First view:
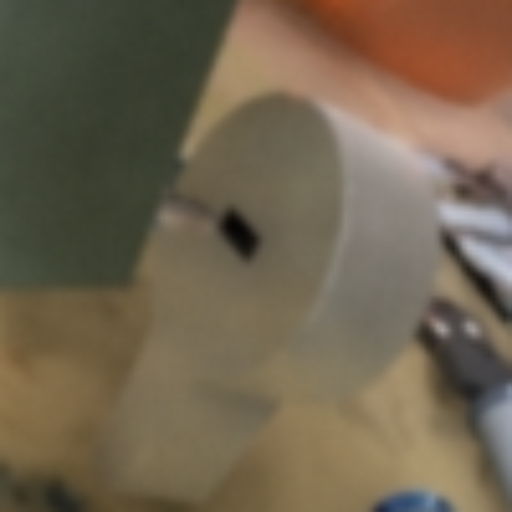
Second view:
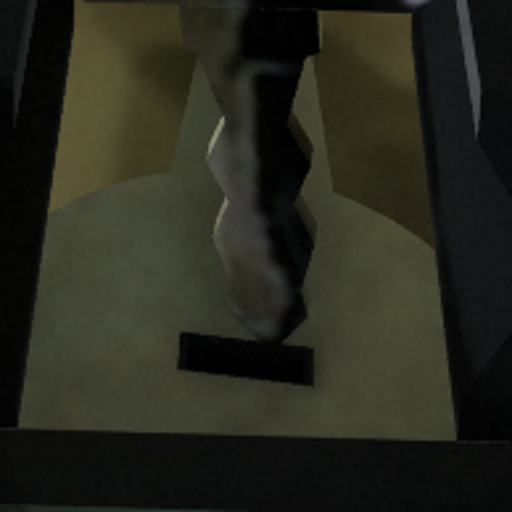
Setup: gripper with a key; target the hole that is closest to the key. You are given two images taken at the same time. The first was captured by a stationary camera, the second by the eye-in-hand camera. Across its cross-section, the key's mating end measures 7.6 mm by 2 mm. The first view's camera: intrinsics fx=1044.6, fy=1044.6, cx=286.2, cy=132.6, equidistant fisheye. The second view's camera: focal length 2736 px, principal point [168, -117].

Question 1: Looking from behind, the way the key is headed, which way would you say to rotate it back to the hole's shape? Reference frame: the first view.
Counterclockwise.

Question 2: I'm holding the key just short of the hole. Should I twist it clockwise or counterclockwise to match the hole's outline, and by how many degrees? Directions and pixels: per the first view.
Counterclockwise, 5 degrees.

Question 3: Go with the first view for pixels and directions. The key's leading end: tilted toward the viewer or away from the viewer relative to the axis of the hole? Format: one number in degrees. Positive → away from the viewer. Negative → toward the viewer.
11

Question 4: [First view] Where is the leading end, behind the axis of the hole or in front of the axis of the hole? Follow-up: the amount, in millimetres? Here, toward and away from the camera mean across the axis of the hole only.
Behind, 1.5 mm
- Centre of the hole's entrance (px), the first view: [238, 233]
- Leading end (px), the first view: [216, 222]
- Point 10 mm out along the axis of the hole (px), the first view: [181, 213]
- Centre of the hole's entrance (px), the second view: [246, 358]
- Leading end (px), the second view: [271, 332]
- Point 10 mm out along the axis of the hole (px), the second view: [264, 267]
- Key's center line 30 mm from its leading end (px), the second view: [252, 40]
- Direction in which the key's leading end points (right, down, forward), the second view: [0.07, 0.78, 0.62]
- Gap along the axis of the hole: 3.1 mm
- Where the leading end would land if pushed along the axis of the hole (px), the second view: [265, 360]
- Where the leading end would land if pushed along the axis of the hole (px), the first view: [233, 228]
